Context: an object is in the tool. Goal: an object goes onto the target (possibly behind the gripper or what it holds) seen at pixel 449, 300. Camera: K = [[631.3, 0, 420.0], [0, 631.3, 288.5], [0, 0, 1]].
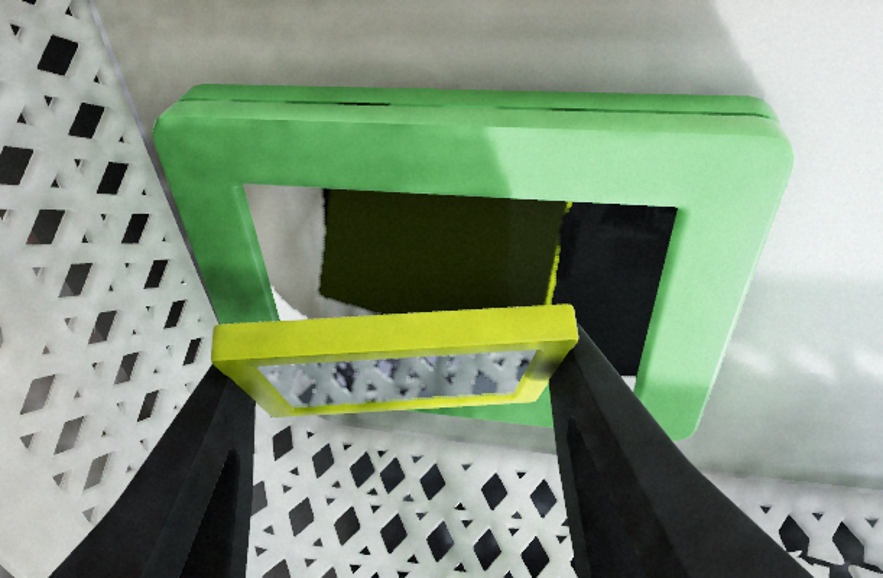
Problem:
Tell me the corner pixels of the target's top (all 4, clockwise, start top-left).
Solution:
(138, 113), (810, 134), (694, 447), (242, 394)
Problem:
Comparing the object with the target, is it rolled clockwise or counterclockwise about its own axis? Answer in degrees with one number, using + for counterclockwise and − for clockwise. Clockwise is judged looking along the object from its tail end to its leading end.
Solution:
-4.7
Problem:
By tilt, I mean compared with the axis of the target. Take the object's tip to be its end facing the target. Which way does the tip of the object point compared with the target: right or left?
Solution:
Left
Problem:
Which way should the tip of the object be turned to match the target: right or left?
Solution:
Right
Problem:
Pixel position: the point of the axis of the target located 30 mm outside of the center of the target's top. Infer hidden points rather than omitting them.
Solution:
(420, 423)
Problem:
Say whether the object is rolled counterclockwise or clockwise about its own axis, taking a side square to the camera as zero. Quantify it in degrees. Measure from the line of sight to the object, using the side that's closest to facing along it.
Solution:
counterclockwise, 1.4 degrees
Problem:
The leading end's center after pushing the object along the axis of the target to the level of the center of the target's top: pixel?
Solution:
(415, 295)
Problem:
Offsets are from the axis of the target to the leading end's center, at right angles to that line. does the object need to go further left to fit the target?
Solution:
no
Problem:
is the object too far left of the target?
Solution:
yes
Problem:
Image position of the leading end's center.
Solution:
(398, 353)
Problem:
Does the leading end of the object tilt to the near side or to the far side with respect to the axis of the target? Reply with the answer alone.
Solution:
near side
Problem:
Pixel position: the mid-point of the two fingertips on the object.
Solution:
(398, 357)
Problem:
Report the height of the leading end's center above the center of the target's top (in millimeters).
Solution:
16 mm
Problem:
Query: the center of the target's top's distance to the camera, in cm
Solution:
12.3 cm
